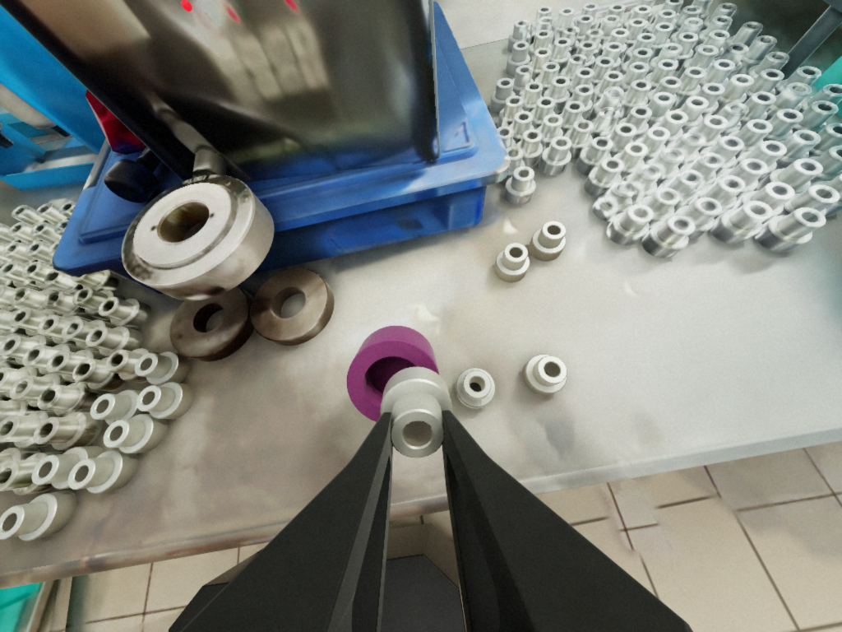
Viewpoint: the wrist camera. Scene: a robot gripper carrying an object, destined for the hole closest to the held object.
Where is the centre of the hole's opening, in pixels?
(393, 384)
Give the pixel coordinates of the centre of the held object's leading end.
(416, 397)
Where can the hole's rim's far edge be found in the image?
(391, 411)
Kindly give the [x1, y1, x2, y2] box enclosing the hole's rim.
[363, 356, 422, 410]
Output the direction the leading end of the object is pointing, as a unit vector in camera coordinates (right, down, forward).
[-0.04, -0.22, 0.97]
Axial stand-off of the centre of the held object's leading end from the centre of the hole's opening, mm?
24.8 mm
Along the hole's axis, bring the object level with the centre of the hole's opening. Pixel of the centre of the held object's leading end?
(415, 373)
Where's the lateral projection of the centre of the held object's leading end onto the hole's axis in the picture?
(389, 410)
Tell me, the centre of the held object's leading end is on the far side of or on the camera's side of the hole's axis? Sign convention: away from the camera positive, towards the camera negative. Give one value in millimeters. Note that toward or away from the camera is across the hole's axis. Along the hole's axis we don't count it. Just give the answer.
-7.1
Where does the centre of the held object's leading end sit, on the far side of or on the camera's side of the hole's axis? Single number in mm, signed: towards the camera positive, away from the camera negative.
7.1
